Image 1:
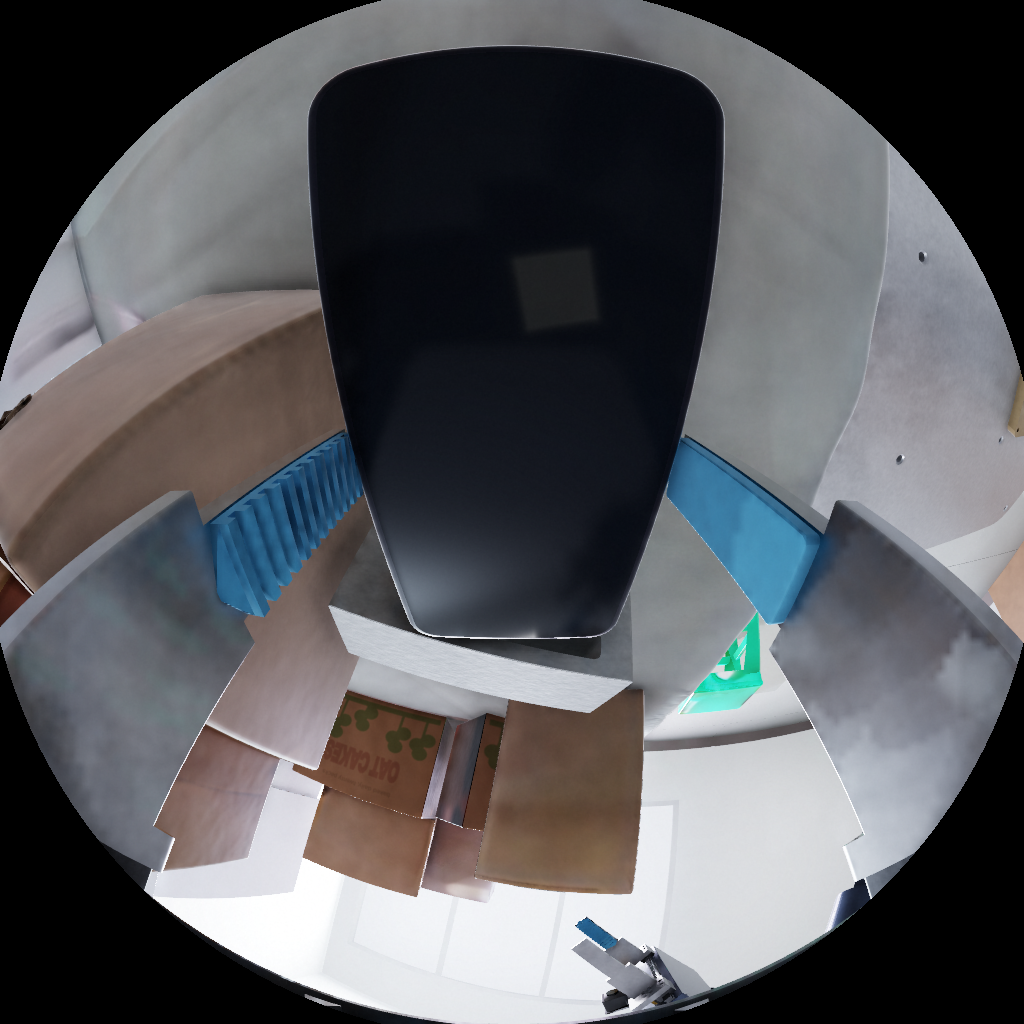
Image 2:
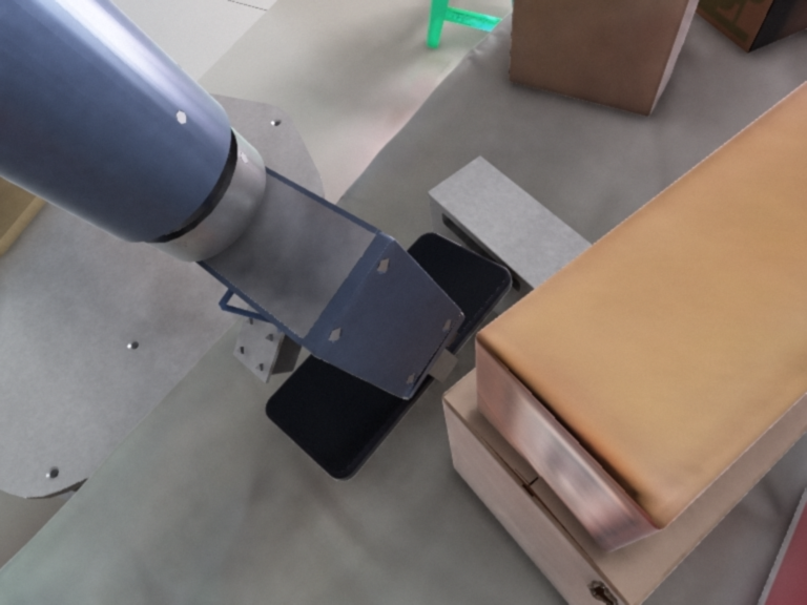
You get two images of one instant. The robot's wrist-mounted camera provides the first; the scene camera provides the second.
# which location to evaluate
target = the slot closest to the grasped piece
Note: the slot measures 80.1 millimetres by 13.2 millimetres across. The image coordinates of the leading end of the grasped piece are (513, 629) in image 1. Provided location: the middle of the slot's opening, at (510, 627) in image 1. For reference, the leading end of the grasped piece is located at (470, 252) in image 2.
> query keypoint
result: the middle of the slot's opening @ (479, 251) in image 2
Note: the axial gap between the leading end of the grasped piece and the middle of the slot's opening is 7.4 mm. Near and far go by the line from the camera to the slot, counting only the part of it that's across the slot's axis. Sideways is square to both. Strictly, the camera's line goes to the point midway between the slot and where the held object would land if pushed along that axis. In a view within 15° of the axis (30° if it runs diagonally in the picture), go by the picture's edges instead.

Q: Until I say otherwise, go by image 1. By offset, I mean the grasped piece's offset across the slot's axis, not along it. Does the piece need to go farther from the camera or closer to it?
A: Farther from the camera, by 4.7 mm.
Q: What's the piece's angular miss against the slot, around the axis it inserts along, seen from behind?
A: 8.8 degrees counterclockwise
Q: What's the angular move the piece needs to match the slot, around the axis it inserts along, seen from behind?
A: 8.8 degrees clockwise
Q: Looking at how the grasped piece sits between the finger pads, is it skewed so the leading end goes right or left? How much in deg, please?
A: right, 0.4 degrees
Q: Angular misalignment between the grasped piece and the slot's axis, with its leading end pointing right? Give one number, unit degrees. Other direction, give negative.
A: 11.7
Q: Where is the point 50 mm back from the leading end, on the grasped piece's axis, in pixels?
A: (514, 538)
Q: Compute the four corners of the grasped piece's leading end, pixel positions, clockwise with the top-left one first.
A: (428, 617), (597, 618), (600, 638), (425, 637)
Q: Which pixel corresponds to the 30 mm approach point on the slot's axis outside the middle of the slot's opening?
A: (526, 588)
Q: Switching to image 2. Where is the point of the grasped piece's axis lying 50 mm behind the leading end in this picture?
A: (424, 305)
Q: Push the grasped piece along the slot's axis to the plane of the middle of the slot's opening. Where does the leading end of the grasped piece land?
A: (478, 246)
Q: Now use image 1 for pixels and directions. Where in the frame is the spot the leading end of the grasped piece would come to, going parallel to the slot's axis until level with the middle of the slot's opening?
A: (509, 638)
